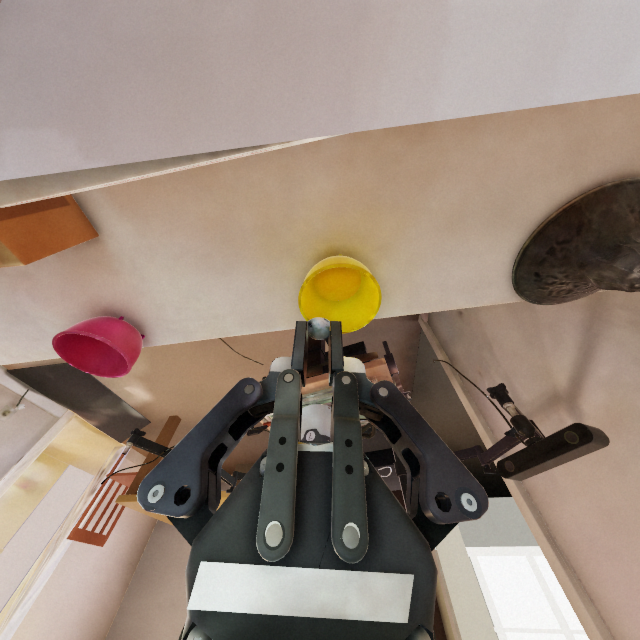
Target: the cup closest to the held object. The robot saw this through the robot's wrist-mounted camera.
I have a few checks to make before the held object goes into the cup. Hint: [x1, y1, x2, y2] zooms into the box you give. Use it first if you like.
[220, 220, 430, 430]
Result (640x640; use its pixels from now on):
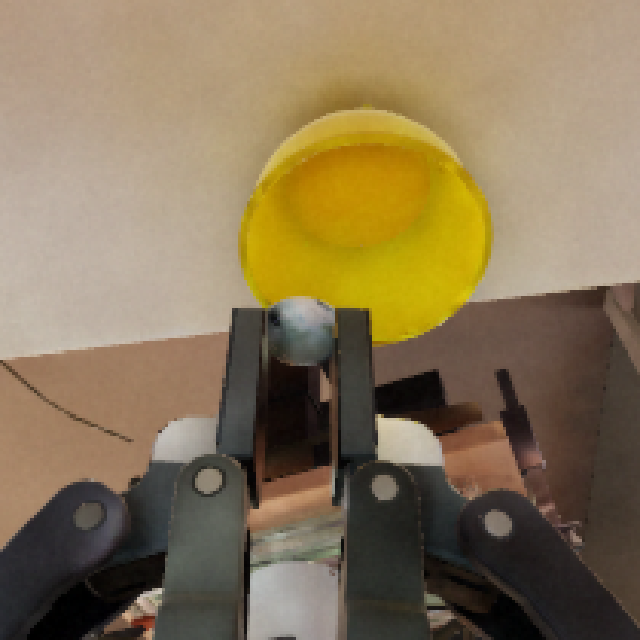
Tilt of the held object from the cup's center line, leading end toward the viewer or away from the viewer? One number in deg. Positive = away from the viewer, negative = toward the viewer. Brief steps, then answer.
If it were straight, the held object would be seen about 40° from end-on
It's seen about 43° from end-on
Its tail end leans 43 - 40 = 3° away from the viewer, so its leading end points toward the viewer
=> -3
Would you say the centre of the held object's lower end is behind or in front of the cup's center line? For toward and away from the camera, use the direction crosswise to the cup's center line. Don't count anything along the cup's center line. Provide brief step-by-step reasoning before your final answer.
Leading end at [302, 321], cup at [364, 253]
Gap along the axis ≈ 12.0 mm
Pushed straight in, it lands at [303, 289]
Its miss has a component of 33.8 px away from the viewer
Scale that way ≈ 3.45 px/mm
Offset = 33.8 / 3.45 = 9.8 mm
=> behind
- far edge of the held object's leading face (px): [304, 348]
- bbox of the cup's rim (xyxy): [247, 145, 483, 340]
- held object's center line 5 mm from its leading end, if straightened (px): [302, 335]
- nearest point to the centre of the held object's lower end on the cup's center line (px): [367, 284]
